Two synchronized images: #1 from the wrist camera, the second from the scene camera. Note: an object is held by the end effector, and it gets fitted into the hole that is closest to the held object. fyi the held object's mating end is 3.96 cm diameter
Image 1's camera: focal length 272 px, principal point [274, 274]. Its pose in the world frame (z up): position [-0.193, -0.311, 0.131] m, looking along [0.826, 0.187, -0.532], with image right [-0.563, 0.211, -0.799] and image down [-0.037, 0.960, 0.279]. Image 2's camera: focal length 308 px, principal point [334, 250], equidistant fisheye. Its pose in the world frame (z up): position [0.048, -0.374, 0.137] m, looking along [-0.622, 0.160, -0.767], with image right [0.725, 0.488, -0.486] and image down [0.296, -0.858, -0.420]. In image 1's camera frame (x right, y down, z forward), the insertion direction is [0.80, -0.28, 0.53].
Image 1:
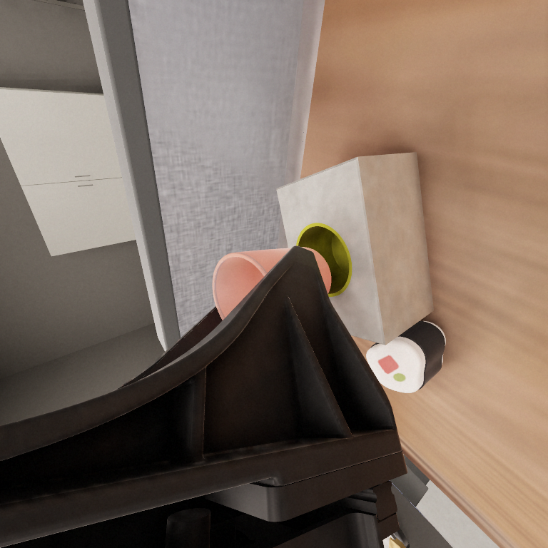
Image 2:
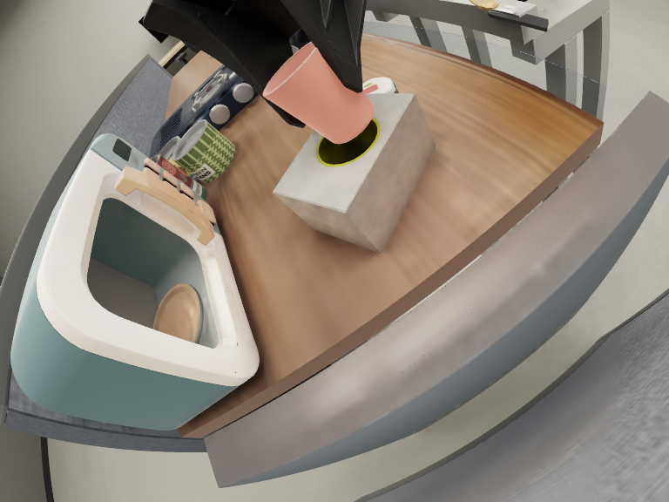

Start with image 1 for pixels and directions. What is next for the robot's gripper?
Tilt the object's back end 14 degrees away from the viewer, pivoting on its leading end. Move the object 0.005 m toward the top of the picture and 0.007 m toward the viewer. Then slide it straight in.
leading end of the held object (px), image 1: [308, 275]
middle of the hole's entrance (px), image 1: [320, 261]
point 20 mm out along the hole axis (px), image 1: [294, 270]
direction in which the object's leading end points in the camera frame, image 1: [0.66, -0.23, 0.72]
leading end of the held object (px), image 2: [353, 124]
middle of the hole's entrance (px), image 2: [346, 139]
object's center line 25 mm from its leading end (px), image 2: [325, 96]
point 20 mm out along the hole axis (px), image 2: [330, 116]
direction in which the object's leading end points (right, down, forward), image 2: [0.66, 0.43, 0.61]
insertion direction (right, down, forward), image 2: [0.49, 0.42, 0.77]
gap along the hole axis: 0.007 m
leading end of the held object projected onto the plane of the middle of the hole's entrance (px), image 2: [358, 131]
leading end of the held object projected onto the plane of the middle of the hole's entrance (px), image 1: [316, 271]
